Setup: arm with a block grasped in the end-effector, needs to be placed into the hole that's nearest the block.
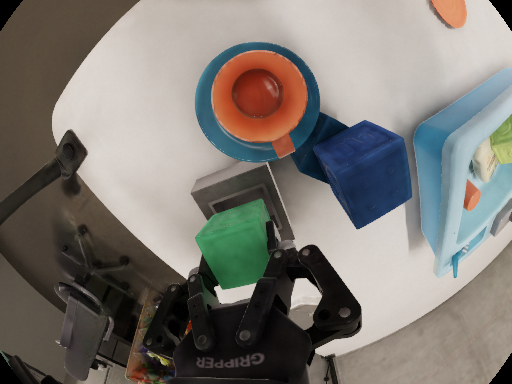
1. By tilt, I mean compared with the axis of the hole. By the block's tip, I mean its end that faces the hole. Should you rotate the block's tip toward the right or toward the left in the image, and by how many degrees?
Toward the left, 8°
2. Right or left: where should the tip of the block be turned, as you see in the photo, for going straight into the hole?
left
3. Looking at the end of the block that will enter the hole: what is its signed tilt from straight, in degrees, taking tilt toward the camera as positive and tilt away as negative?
-17°
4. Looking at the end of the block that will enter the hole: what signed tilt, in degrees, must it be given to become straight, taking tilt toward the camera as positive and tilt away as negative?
17°
